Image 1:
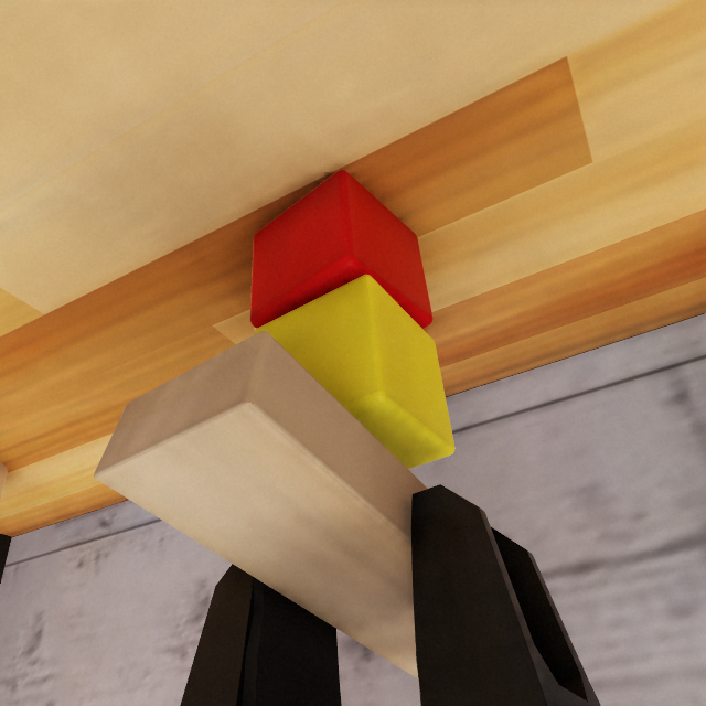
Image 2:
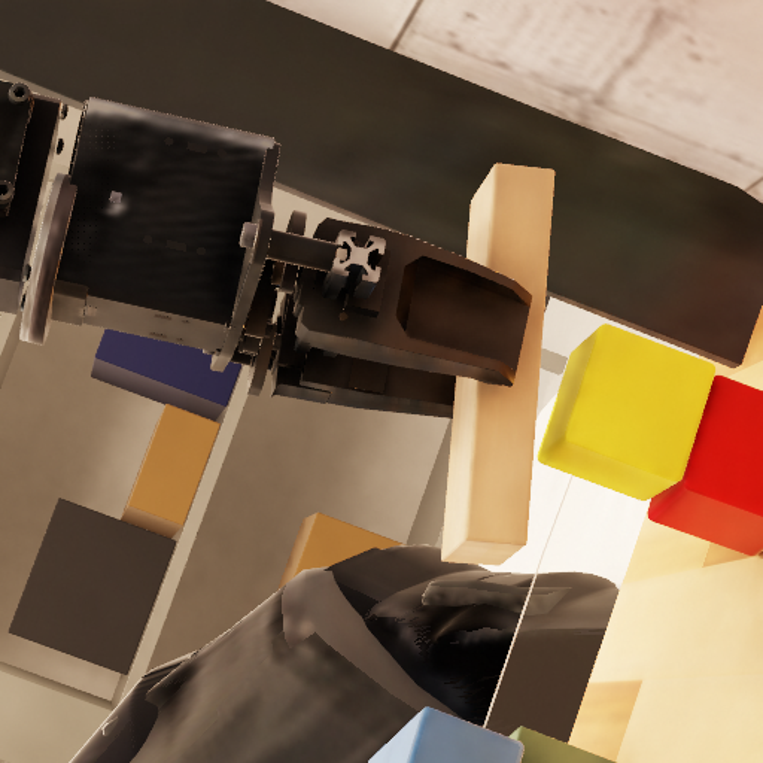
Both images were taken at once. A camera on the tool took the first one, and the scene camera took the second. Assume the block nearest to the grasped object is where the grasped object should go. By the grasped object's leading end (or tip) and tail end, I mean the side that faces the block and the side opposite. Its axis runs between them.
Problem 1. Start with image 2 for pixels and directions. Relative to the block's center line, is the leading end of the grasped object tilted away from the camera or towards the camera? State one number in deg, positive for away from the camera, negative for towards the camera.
3
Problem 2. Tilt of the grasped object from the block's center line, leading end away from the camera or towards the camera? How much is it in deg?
3 deg away
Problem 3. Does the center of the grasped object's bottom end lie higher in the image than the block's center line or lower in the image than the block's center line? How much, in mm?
2.0 mm higher
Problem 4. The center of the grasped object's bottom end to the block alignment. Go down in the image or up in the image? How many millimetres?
2.0 mm down
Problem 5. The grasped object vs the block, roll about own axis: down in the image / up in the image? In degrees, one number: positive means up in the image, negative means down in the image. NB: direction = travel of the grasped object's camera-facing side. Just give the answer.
1
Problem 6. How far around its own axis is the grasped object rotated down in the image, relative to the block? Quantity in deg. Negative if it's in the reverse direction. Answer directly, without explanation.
-1
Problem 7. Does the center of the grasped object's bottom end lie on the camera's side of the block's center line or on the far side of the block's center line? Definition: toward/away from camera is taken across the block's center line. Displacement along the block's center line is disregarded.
camera's side
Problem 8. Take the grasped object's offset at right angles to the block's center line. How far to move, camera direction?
0.6 mm away from the camera.
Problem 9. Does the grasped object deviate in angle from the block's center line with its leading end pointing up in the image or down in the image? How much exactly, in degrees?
13 deg up
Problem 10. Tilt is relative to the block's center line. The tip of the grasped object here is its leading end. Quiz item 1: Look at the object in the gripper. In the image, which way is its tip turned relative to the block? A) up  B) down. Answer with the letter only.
A
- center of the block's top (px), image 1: [357, 453]
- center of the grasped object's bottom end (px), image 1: [362, 510]
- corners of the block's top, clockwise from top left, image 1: [247, 451], [382, 396], [460, 454], [338, 495]
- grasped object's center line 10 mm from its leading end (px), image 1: [360, 560]
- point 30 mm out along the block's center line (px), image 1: [372, 617]
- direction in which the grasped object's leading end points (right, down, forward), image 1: [0.04, -0.69, 0.73]
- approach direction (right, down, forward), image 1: [-0.08, -0.82, 0.57]
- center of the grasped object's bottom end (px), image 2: [528, 368]
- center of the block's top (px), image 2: [567, 392]
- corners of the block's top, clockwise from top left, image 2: [570, 349], [602, 319], [564, 438], [533, 463]
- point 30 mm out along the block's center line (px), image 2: [449, 347]
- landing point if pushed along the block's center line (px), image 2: [570, 384]
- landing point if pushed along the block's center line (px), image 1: [357, 457]
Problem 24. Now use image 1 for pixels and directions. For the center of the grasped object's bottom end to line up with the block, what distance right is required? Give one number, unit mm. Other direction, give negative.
0.1
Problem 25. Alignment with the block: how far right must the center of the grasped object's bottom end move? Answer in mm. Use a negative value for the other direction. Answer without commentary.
0.1
